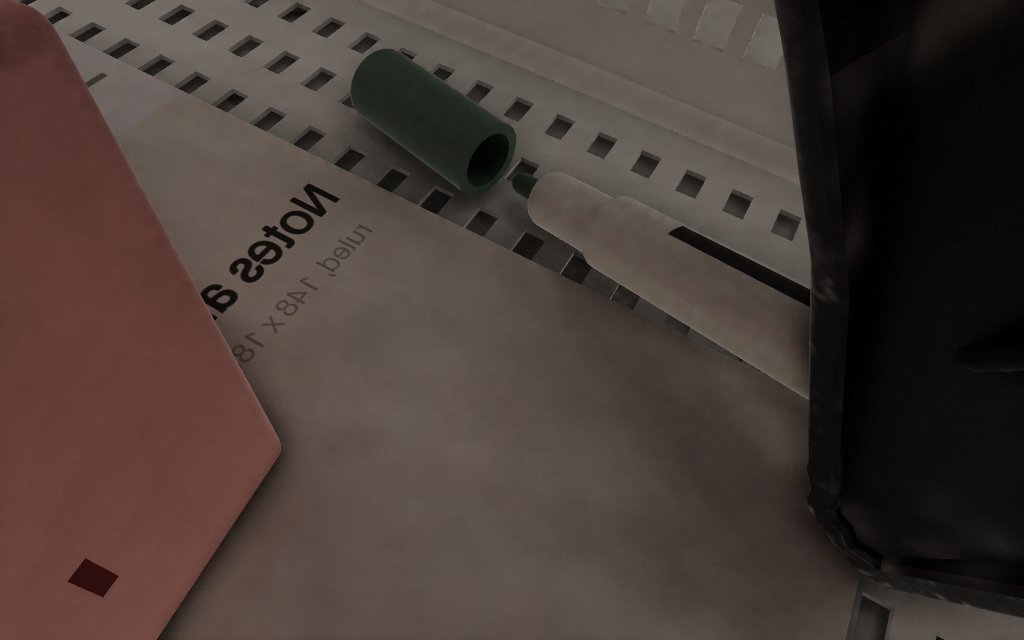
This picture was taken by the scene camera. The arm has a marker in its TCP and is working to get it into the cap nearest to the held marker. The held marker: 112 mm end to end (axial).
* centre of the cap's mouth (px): (488, 160)
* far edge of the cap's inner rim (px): (501, 169)
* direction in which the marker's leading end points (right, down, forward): [-0.63, -0.48, 0.61]
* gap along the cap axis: 3.2 mm
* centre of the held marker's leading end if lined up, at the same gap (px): (501, 169)
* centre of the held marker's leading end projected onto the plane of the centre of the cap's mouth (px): (504, 171)
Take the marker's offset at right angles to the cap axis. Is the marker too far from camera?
Yes
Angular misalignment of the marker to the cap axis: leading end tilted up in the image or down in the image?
down
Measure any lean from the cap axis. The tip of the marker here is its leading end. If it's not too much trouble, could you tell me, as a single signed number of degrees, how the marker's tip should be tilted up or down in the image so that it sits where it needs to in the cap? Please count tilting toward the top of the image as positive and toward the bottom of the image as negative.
+4.4°
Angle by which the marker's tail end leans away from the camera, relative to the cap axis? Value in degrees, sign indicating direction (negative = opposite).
-14.8
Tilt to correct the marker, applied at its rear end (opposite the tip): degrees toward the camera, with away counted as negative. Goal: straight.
-14.8°
